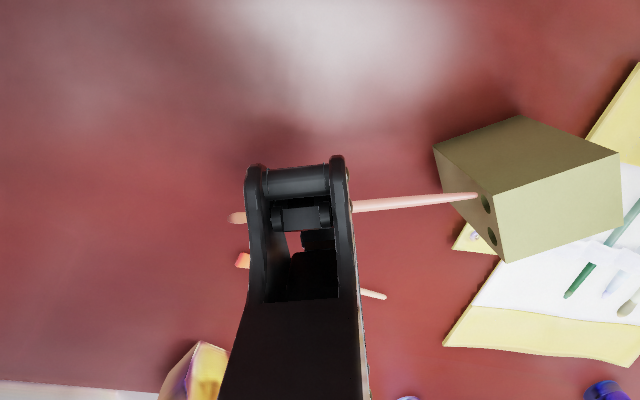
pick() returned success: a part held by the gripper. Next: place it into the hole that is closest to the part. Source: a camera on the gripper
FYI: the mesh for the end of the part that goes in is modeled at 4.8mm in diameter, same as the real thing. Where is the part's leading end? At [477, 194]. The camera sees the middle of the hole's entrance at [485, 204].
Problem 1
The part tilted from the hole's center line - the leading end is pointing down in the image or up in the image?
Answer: Down

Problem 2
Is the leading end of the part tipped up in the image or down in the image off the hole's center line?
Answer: Down

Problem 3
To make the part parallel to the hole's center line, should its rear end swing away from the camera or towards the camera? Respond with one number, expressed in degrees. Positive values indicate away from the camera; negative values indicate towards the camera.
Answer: 0

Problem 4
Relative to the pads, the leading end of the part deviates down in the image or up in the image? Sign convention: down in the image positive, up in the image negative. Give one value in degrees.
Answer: 0

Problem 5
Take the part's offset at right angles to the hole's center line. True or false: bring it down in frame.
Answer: True

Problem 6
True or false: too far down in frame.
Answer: False
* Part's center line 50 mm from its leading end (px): [358, 206]
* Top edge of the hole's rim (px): [481, 194]
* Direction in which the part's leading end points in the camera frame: [0.99, -0.10, -0.09]
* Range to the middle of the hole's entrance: 19.1 cm
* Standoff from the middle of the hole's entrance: 1 mm
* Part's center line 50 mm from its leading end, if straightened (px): [364, 233]
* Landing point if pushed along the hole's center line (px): [480, 193]
